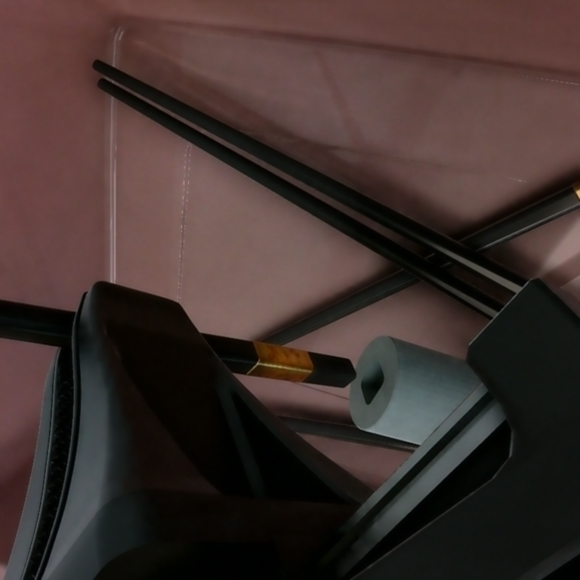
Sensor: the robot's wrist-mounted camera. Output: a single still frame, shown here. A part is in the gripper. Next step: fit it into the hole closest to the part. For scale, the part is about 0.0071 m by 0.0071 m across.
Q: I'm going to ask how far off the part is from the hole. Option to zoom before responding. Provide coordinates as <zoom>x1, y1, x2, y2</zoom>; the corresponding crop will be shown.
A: <zoom>230, 290, 420, 480</zoom>
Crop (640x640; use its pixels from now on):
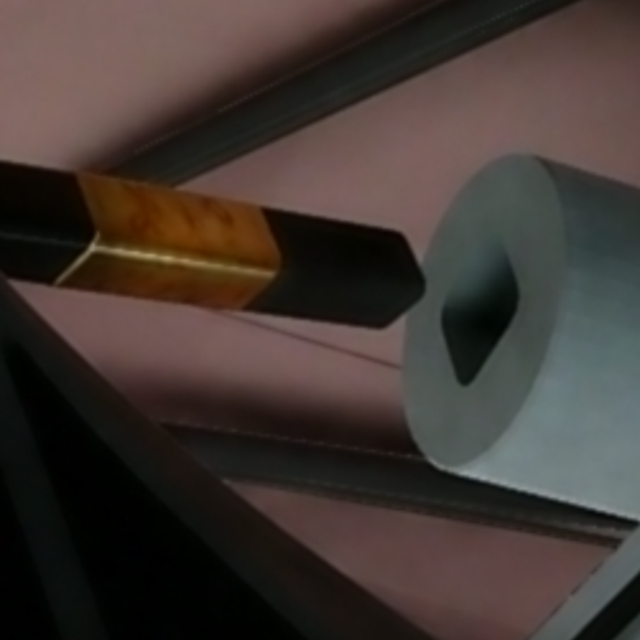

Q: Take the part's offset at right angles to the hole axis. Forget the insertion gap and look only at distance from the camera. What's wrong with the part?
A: Too close to the camera.

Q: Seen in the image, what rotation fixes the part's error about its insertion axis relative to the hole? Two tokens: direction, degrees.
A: anticlockwise 10

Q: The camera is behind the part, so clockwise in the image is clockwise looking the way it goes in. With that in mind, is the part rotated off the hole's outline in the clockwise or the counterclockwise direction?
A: It's rotated off in the clockwise direction.

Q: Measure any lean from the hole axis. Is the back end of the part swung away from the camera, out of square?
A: No

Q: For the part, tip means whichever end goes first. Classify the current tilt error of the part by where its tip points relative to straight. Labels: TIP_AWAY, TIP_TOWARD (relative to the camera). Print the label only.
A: TIP_AWAY

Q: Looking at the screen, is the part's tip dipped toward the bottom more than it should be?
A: No
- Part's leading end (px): (392, 280)
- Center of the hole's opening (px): (478, 307)
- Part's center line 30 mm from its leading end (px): (131, 239)
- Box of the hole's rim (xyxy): [436, 218, 524, 398]
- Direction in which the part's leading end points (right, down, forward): [0.72, 0.19, 0.67]
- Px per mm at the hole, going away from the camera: 5.2
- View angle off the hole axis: 63 deg
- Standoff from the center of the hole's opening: 10 mm
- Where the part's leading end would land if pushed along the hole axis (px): (494, 309)
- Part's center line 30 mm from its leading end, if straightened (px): (65, 187)
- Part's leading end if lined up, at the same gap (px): (377, 278)
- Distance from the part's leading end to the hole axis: 3 mm
